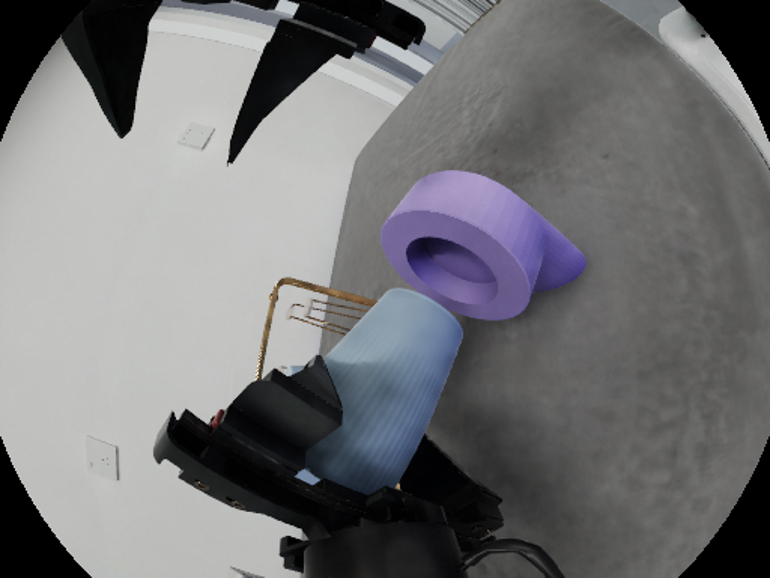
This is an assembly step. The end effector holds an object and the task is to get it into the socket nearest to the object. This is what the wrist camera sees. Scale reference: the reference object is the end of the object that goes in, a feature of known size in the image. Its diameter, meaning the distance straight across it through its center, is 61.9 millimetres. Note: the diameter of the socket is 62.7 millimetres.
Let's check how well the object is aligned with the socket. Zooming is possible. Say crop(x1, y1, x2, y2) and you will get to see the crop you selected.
crop(200, 178, 600, 578)
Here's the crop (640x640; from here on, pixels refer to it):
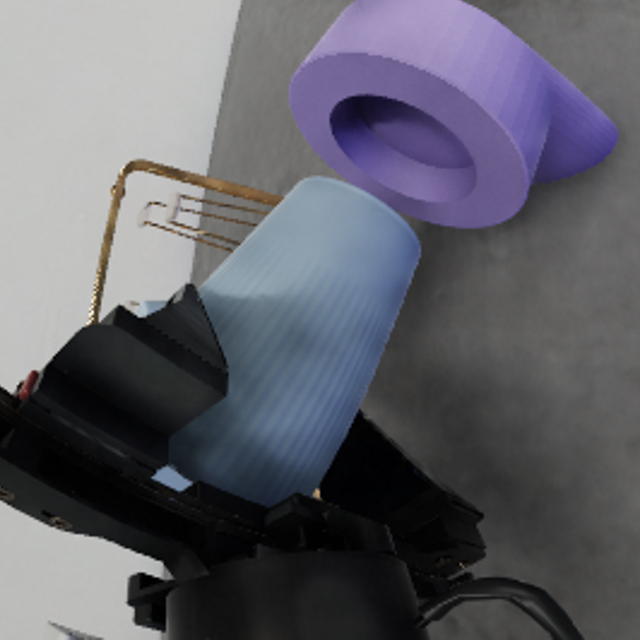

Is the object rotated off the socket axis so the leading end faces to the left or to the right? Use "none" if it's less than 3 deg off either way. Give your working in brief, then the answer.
Leading end at [358, 221]
50 mm back along its center line: [291, 327]
If it were straight, that would be at [293, 328]
The difference has a component of 2.9 px to the left
At about 2.67 px/mm, that's 2.9 / 2.67 = 1.1 mm
Its back end leans asin(1.1 / 50) = 1° that way, so its leading end points to the right
Final answer: none

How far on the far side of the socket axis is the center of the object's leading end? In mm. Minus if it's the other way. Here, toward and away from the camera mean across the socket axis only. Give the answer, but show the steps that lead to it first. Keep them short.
Leading end at [358, 221], socket at [400, 153]
Gap along the axis ≈ 25.2 mm
Pushed straight in, it lands at [385, 173]
Its miss has a component of 24.4 px further from the camera
Scale that way ≈ 1.18 px/mm
Offset = 24.4 / 1.18 = 20.7 mm
Final answer: +20.7
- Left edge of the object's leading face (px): [298, 185]
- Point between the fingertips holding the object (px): [260, 346]
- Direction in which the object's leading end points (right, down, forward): [0.53, -0.75, 0.39]
